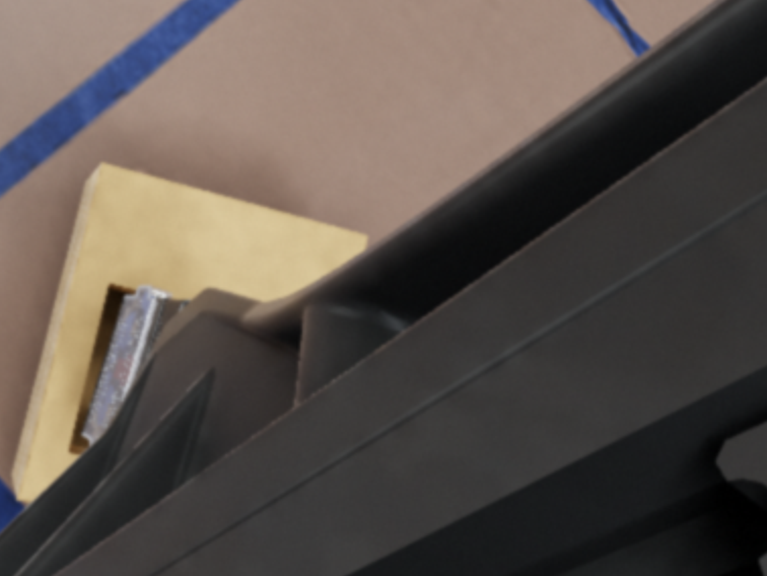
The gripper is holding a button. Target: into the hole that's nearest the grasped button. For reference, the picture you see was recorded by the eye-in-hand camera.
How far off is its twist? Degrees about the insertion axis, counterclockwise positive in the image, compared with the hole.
-4
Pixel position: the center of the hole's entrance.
(154, 381)
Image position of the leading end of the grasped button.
(159, 380)
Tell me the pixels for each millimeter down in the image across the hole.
4.4
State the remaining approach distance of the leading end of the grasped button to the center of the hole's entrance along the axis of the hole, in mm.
Unclear when looking along the axis: about 0 to 11 mm. A look from the side would settle it.
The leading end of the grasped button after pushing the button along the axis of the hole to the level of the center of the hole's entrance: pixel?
(154, 379)
